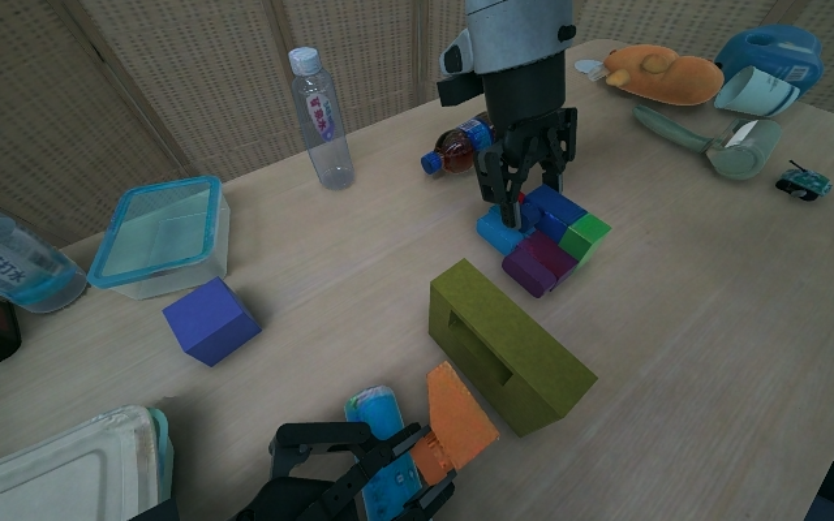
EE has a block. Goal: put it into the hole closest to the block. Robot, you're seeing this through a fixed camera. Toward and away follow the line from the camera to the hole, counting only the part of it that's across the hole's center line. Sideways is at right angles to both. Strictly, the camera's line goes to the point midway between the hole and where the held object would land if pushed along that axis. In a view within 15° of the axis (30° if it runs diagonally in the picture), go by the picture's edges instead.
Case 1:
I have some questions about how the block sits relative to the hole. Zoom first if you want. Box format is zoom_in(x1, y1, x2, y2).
zoom_in(380, 281, 620, 521)
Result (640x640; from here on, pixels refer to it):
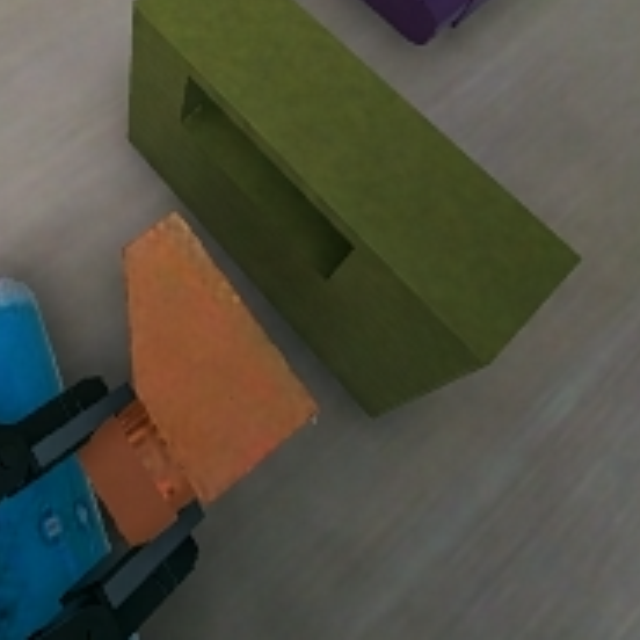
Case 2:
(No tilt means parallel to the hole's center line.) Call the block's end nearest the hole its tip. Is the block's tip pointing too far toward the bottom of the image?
Yes
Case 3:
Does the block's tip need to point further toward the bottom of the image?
No
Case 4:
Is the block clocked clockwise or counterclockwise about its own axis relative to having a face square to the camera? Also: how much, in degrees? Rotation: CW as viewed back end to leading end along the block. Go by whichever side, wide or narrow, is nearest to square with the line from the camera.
clockwise, 1°
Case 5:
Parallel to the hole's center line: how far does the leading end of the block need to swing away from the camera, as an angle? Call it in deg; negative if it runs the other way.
7
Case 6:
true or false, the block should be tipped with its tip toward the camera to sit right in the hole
false
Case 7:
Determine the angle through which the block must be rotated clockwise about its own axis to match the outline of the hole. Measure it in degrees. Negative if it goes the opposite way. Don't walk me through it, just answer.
-6
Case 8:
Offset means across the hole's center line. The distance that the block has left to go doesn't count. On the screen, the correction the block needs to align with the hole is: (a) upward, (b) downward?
(a) upward
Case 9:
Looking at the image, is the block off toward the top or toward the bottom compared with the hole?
It's off toward the bottom of the image.
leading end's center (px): [239, 307]
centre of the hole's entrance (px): [256, 177]
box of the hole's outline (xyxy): [179, 74, 354, 281]
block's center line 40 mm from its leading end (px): [125, 398]
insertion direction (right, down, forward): [0.78, -0.51, 0.36]
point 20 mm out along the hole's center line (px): [207, 219]
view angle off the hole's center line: 70°
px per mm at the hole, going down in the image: 3.5
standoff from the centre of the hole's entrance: 0.0266 m
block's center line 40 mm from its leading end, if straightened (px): [132, 406]
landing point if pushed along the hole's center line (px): [303, 247]
